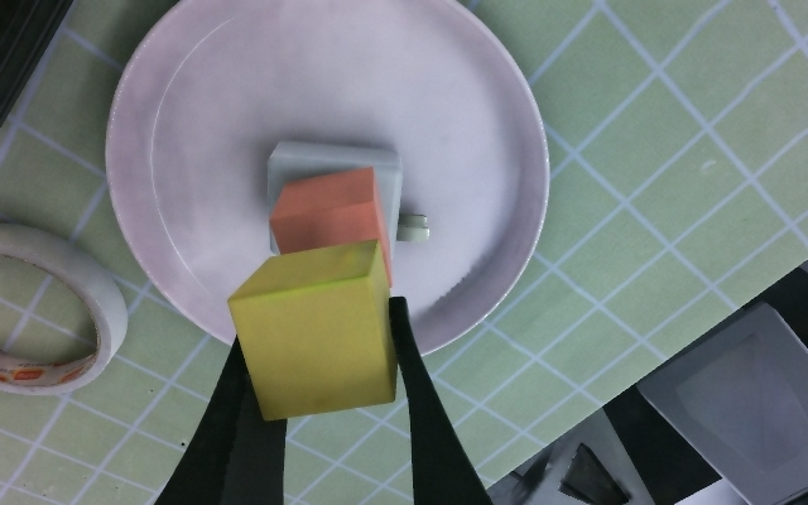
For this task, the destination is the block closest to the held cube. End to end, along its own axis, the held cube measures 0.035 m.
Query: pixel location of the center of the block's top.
(333,255)

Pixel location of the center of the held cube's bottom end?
(336,298)

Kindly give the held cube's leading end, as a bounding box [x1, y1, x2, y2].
[268, 236, 400, 356]

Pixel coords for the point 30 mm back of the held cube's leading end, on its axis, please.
(317,343)

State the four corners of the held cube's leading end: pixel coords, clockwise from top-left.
(268,256), (379,236), (400,339), (295,356)

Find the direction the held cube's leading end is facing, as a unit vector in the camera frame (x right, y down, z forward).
[0.02, -0.28, 0.96]

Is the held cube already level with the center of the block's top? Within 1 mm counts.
no

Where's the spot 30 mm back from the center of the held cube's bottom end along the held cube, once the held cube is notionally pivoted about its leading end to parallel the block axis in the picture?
(327,366)

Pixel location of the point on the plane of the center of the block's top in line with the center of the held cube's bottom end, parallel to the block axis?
(340,263)

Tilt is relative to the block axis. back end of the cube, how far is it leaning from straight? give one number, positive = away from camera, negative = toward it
-12°

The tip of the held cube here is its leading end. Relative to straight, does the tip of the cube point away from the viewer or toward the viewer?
away

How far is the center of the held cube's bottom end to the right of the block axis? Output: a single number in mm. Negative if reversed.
3

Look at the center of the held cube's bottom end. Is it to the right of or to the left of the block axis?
right

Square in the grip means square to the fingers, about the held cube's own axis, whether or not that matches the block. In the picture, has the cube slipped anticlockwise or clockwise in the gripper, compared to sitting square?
anticlockwise

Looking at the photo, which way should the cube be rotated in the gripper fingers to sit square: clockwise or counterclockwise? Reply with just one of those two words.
clockwise

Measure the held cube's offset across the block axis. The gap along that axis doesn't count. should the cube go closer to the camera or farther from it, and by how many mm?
closer to the camera, 3 mm

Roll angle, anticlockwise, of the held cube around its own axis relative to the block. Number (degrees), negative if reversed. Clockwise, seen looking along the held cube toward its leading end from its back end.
0
